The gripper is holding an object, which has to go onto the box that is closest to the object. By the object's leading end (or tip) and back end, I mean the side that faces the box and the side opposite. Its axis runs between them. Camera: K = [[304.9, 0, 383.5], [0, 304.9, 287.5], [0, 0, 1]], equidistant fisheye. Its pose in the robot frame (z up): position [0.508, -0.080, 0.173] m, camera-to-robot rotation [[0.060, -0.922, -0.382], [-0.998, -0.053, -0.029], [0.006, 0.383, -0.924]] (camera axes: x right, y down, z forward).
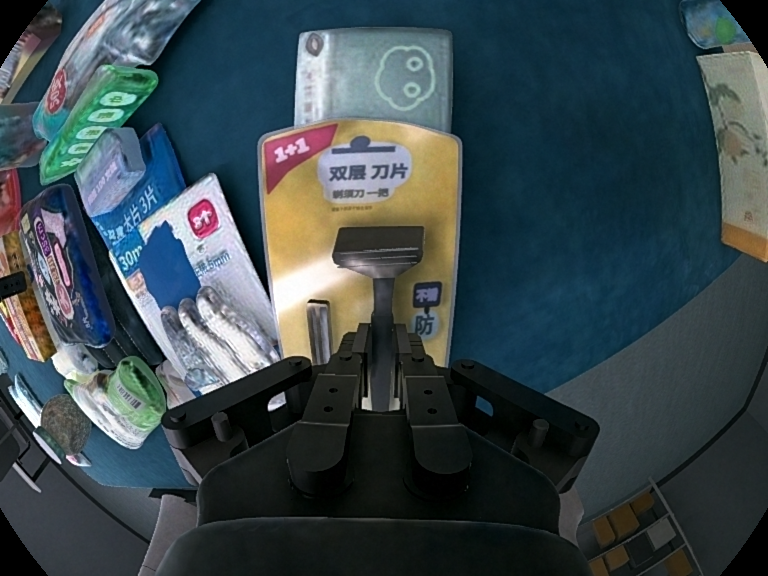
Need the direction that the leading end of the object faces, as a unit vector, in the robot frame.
[-0.01, -0.01, -1.00]
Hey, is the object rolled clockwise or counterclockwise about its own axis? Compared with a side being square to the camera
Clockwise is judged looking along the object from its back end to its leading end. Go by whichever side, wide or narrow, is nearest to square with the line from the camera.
Counterclockwise
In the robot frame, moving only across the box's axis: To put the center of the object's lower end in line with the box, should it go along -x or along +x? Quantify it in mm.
+x, 8 mm
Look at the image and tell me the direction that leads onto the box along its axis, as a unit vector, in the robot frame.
[0.00, 0.00, -1.00]
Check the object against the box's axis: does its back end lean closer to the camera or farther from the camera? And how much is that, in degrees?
0°
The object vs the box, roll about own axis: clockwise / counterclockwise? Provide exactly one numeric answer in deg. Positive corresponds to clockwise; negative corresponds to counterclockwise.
-2
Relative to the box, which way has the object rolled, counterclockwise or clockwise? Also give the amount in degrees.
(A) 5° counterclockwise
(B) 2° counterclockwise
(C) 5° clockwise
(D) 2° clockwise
B
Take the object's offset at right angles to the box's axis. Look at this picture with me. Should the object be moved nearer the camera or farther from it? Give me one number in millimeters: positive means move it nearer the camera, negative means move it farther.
+8 mm
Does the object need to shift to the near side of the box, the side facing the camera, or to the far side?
near
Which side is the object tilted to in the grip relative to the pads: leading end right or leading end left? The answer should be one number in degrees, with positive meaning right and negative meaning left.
0
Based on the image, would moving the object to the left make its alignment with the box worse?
Yes
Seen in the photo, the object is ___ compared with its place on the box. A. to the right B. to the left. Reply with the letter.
B
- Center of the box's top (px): (366, 293)
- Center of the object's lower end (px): (362, 310)
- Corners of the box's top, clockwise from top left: (294, 28), (454, 30), (416, 456), (317, 452)
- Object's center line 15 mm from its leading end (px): (360, 323)
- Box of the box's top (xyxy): [294, 28, 454, 456]
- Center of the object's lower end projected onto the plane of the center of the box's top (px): (363, 307)
